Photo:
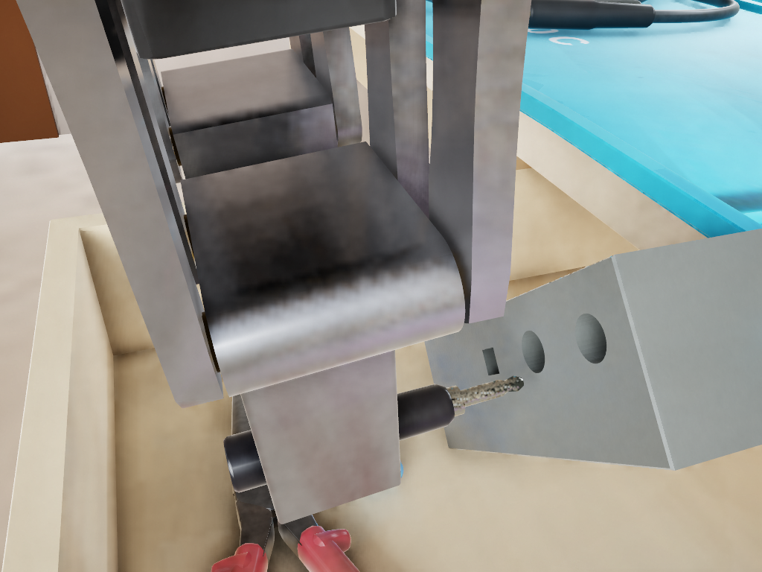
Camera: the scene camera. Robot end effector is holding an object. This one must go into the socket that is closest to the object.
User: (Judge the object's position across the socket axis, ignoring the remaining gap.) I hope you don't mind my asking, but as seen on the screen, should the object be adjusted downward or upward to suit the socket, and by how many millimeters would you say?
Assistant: Upward, 5.6 mm
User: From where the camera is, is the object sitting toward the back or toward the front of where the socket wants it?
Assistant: front
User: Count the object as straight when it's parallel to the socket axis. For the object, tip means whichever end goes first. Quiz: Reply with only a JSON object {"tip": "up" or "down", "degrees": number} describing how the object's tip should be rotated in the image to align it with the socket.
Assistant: {"tip": "down", "degrees": 2.6}
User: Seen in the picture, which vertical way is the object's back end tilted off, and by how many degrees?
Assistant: Down, 2.6°
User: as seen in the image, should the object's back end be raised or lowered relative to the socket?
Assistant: it should be raised.
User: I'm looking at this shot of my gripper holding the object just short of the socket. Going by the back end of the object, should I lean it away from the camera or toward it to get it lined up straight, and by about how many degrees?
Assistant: Toward the camera, 3.5°
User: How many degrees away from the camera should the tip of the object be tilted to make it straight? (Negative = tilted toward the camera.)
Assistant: 3.5°
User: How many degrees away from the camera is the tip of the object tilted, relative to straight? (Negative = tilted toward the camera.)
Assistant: -3.5°
